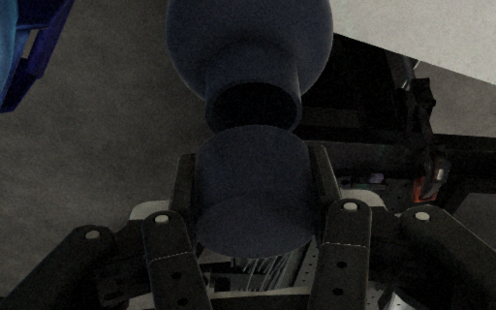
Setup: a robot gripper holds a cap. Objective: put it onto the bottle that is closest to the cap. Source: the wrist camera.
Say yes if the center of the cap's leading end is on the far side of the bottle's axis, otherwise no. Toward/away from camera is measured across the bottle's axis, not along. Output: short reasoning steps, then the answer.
Leading end at (252, 162), bottle at (253, 114)
Gap along the axis ≈ 17.8 mm
Pushed straight on, it lands at (250, 126)
Its miss has a component of 12.2 px away from the camera
Scale that way ≈ 1.82 px/mm
Offset = 12.2 / 1.82 = 6.7 mm
=> yes
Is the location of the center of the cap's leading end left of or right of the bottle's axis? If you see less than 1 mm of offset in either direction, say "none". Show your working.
Leading end at (252, 162), bottle at (253, 114)
Gap along the axis ≈ 17.8 mm
Pushed straight on, it lands at (250, 126)
Its miss has a component of 3.8 px left
Scale that way ≈ 2.63 px/mm
Offset = 3.8 / 2.63 = 1.4 mm
=> left
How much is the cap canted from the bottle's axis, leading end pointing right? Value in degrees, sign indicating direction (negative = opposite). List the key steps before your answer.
Leading end at (252, 162)
20 mm back along its center line: (255, 208)
If it were straight, that would be at (254, 208)
The difference has a component of 1.0 px right
At about 2.95 px/mm, that's 1.0 / 2.95 = 0.3 mm
Its back end leans asin(0.3 / 20) = 1° that way, so its leading end points left
=> -1
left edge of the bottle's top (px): (205, 116)
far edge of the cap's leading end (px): (254, 196)
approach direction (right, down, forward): [-0.03, -0.77, 0.64]
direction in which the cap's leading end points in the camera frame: [-0.05, -0.77, 0.63]
